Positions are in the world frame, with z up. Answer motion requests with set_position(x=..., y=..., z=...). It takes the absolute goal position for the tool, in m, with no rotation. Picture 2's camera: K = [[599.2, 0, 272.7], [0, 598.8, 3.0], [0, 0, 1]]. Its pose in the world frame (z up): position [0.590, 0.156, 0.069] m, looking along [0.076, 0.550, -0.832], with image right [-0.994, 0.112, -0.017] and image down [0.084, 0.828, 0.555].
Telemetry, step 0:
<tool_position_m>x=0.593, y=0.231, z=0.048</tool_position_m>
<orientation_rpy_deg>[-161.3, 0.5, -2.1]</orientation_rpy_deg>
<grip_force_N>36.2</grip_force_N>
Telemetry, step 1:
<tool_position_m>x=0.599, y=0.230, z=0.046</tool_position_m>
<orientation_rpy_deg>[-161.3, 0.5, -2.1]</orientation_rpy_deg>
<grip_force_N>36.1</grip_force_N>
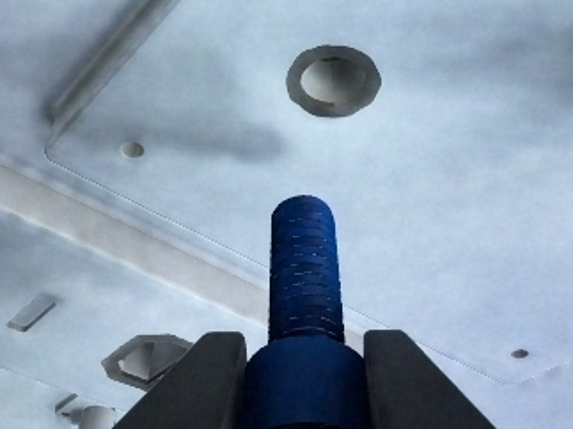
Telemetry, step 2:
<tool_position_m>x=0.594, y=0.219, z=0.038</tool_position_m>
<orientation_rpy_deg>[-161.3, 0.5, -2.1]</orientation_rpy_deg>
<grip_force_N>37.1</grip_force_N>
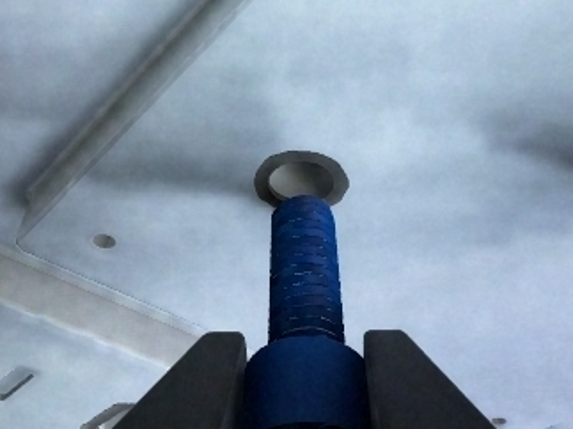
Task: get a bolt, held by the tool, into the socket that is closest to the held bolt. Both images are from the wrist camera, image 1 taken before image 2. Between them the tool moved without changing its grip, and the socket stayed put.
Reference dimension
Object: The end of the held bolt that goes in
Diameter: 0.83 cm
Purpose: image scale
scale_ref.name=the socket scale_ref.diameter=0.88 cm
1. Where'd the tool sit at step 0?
x=0.593, y=0.231, z=0.048
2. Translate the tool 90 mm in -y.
set_position(x=0.594, y=0.129, z=0.038)
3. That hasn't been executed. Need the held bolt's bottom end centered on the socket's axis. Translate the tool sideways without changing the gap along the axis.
set_position(x=0.594, y=0.217, z=0.038)
